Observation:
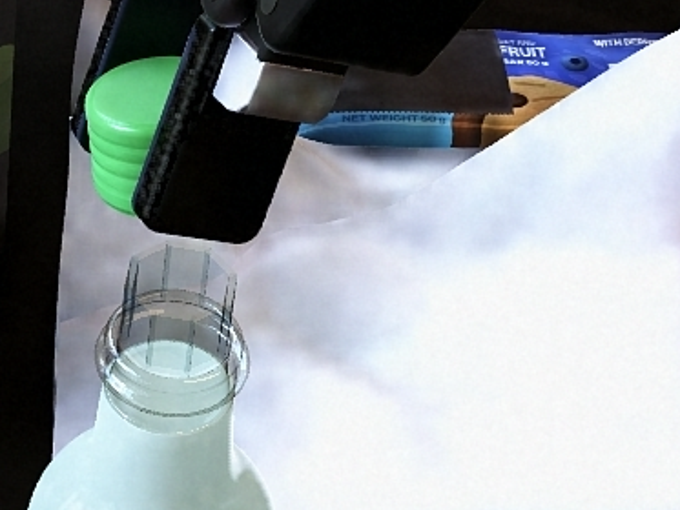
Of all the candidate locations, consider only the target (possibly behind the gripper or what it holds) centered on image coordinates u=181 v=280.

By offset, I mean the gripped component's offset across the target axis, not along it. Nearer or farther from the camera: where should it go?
farther

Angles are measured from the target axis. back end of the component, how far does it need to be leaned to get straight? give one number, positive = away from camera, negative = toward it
-11°

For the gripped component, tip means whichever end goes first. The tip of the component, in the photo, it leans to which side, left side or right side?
right

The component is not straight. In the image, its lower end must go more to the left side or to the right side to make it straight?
left

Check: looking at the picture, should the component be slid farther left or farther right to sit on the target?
Farther right

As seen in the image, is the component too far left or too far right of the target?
Too far left

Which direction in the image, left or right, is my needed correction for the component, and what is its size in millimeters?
Right, 3.9 mm
